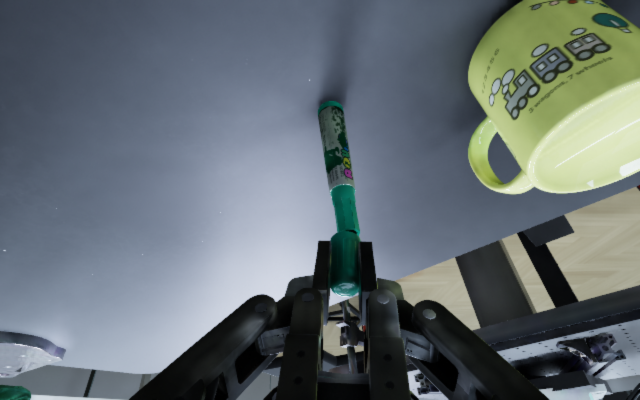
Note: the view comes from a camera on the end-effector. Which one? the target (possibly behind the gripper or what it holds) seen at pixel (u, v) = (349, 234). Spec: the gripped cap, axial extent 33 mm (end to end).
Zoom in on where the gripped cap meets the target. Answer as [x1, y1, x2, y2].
[300, 220, 420, 340]
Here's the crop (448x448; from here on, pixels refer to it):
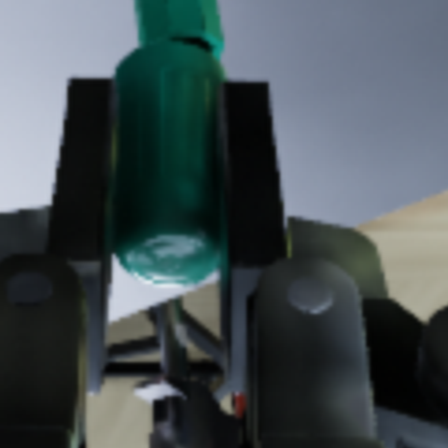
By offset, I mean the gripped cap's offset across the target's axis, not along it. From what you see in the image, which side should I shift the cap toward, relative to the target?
The right
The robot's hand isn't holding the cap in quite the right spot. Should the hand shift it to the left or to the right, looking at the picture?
It should shift it to the right.
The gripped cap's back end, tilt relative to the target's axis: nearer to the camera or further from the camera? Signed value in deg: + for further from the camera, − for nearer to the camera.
-16
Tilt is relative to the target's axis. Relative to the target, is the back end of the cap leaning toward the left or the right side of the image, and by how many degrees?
Toward the left side, 5 degrees
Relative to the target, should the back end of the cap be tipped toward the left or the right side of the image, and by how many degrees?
Toward the right side, 5 degrees
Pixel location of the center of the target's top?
[182, 53]
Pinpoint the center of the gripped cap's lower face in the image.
[170, 82]
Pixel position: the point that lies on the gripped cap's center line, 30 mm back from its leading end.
[170, 242]
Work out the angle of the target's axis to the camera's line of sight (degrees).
58°
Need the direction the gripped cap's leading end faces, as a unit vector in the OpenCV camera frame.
[0.06, -0.59, 0.80]
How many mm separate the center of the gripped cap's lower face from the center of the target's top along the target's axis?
5.1 mm
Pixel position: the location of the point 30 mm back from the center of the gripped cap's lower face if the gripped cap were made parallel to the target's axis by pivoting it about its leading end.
[197, 273]
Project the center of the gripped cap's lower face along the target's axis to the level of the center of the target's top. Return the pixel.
[166, 53]
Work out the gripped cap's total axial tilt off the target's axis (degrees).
17°
